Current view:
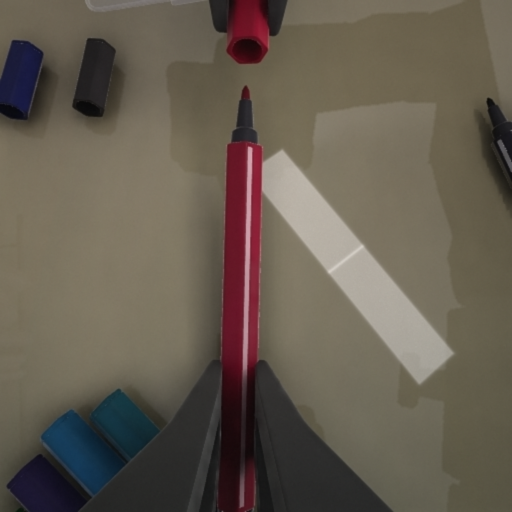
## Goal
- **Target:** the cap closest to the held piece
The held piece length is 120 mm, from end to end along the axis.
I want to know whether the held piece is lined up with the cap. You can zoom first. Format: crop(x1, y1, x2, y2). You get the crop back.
crop(110, 10, 340, 240)
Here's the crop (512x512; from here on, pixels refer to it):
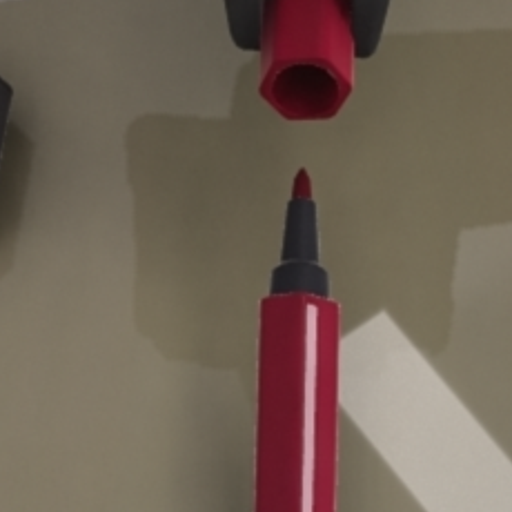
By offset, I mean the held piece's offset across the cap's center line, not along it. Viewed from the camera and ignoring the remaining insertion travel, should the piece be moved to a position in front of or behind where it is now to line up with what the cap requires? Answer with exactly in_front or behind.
in_front
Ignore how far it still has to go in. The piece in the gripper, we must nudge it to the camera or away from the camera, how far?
To the camera, 3.9 mm.
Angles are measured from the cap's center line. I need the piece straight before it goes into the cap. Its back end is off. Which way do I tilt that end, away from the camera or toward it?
Toward the camera.
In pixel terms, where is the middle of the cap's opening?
(305, 91)
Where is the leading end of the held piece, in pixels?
(302, 167)
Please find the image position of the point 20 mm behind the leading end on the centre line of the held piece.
(298, 325)
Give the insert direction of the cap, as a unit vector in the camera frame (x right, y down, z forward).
[0.03, -0.97, 0.22]
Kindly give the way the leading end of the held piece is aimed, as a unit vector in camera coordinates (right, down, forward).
[0.02, -1.00, 0.03]
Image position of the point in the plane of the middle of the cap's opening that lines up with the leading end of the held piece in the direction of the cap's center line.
(304, 114)
